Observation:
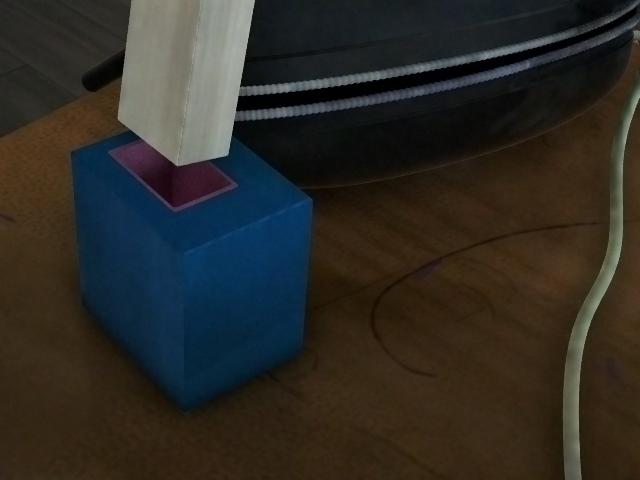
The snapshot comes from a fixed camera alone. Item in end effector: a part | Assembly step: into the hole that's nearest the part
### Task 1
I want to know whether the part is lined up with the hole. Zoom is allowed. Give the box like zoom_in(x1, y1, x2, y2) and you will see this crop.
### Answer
zoom_in(20, 0, 340, 320)
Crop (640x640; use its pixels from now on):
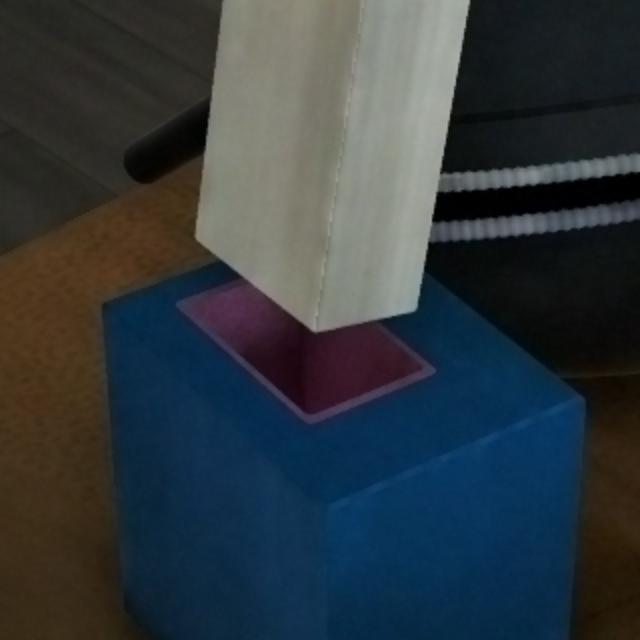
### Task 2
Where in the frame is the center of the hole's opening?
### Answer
(304, 337)
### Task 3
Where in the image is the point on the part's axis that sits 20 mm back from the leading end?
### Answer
(327, 116)
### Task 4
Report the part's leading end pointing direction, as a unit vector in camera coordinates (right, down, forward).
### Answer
[-0.19, 0.85, 0.50]
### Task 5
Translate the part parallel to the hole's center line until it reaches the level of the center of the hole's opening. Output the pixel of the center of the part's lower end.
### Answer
(305, 336)
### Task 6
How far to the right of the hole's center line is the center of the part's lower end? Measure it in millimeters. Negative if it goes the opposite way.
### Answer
0.1
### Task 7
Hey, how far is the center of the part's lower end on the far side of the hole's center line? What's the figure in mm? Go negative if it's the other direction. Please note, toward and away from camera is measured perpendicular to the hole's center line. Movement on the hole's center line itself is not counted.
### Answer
0.1
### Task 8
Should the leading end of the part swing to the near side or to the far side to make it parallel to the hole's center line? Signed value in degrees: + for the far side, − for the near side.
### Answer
7.3
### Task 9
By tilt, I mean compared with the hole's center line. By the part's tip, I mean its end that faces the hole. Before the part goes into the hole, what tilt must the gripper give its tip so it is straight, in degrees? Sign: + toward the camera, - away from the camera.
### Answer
-7.3°
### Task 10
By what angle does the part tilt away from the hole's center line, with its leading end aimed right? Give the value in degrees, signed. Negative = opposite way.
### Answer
-8.1
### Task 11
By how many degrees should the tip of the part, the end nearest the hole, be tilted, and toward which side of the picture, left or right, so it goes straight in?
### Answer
8.1° to the right
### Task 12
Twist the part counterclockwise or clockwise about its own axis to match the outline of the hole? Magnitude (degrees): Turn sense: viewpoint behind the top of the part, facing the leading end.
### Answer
0.9° clockwise
